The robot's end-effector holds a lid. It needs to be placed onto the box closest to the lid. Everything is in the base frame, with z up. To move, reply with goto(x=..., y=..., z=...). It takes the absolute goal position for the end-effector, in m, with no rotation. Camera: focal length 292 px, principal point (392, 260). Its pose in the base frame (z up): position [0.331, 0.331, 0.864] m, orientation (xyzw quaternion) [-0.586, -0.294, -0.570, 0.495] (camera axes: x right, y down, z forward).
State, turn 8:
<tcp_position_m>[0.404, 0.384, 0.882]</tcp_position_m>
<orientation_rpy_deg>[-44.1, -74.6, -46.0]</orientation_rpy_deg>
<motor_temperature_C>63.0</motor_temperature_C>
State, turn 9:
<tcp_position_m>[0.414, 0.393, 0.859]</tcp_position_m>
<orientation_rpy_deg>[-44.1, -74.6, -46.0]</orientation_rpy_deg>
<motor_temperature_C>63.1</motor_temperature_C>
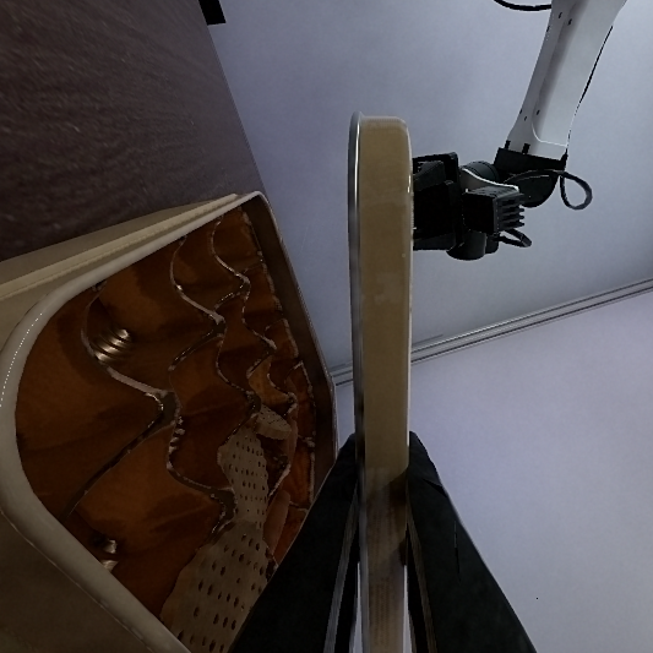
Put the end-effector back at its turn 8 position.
goto(x=0.404, y=0.384, z=0.882)
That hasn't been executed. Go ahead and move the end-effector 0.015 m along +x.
goto(x=0.429, y=0.393, z=0.859)
